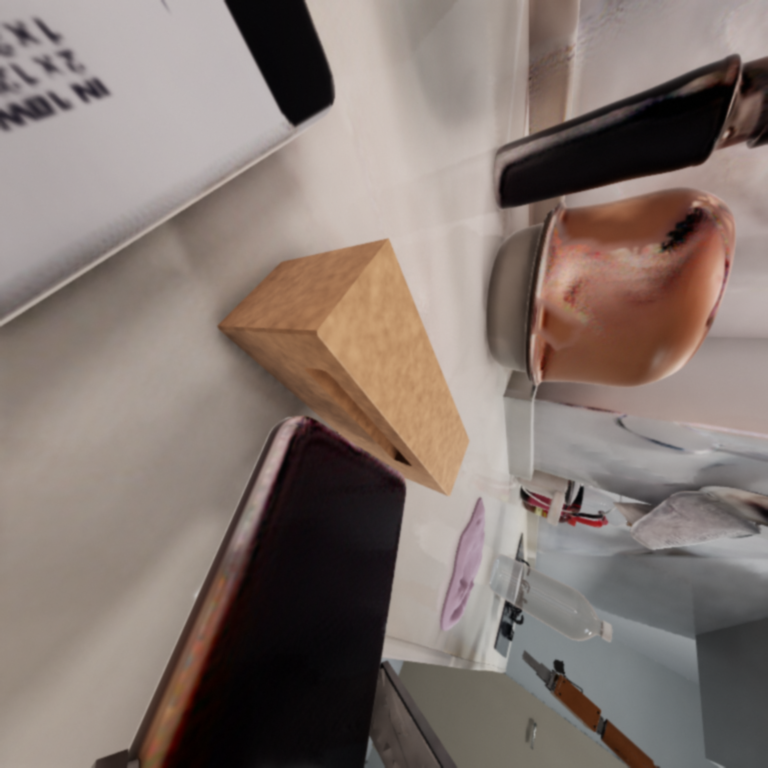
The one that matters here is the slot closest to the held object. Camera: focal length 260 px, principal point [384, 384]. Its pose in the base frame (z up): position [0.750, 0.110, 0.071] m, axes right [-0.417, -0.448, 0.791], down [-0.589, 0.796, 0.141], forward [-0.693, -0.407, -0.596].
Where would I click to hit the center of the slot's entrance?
[369, 427]

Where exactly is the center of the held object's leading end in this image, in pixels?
[358, 449]

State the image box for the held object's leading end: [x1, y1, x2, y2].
[288, 411, 405, 473]

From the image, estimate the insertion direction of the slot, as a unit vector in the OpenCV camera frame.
[0.45, -0.80, 0.41]

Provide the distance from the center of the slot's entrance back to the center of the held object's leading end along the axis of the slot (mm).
10 mm

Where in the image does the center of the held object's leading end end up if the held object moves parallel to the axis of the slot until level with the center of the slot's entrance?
[370, 428]

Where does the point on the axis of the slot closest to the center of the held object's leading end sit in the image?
[358, 448]

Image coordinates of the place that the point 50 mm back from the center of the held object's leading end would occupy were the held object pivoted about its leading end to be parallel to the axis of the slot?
[285, 584]

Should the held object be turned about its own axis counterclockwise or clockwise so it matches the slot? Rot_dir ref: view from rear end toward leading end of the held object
Clockwise

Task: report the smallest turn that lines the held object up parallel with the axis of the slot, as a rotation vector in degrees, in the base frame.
[-15, 0, -4]

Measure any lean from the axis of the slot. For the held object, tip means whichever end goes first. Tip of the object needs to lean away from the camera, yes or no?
No

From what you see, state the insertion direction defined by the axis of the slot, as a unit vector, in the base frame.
[0.00, -1.00, 0.00]

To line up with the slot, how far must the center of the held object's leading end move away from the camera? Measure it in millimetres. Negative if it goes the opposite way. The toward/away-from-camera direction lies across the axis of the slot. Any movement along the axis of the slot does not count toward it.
0

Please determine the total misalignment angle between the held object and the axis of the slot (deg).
15 degrees
